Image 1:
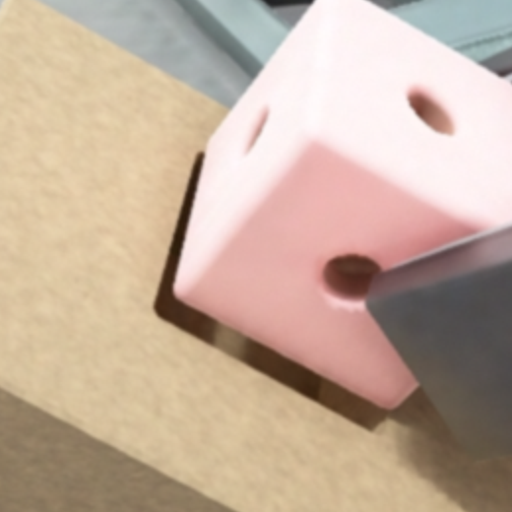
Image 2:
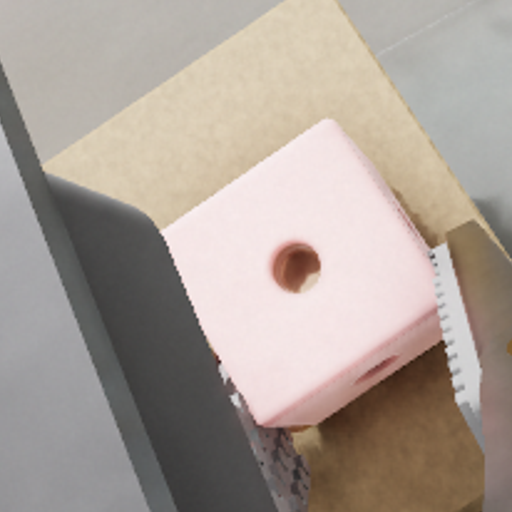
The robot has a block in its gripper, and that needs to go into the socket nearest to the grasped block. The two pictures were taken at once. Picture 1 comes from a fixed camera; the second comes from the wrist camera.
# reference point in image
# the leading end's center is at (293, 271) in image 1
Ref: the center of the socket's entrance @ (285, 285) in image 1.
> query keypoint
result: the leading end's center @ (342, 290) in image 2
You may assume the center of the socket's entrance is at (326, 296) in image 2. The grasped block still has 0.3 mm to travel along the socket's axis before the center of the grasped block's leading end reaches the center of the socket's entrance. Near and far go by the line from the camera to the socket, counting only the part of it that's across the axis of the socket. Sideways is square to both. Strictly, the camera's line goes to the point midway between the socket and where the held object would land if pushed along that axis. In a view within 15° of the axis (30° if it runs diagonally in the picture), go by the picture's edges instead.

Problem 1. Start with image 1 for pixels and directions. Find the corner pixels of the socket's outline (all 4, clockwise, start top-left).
(198, 148), (400, 261), (384, 439), (151, 313)
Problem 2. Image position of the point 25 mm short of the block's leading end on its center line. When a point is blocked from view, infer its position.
(412, 136)
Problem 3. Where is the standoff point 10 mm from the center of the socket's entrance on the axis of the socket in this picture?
(331, 234)
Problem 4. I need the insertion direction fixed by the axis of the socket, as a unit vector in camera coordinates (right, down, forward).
[-0.46, 0.66, 0.59]
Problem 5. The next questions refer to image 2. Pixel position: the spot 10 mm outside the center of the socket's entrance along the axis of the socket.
(311, 290)
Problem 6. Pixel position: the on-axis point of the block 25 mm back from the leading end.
(303, 271)
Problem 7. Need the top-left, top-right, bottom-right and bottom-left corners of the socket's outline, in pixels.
(198, 267), (357, 161), (463, 327), (294, 437)
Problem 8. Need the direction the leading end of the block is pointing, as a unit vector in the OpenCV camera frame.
[0.21, 0.24, 0.95]
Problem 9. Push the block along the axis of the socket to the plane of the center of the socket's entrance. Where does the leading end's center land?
(342, 290)
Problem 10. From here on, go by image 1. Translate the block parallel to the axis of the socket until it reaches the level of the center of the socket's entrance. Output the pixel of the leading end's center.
(292, 273)
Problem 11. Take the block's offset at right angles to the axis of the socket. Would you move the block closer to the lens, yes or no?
Yes
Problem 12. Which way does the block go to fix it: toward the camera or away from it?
Toward the camera, 2.6 mm.
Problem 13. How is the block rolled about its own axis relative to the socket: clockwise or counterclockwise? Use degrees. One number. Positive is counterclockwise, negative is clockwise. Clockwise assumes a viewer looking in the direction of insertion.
1
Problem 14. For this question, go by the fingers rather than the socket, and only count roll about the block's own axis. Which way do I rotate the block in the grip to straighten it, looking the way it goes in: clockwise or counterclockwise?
clockwise
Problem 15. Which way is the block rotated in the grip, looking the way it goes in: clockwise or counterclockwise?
counterclockwise
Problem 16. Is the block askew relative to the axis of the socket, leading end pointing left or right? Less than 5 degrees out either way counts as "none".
none
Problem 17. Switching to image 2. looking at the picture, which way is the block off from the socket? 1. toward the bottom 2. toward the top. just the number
2
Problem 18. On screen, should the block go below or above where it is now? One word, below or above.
below
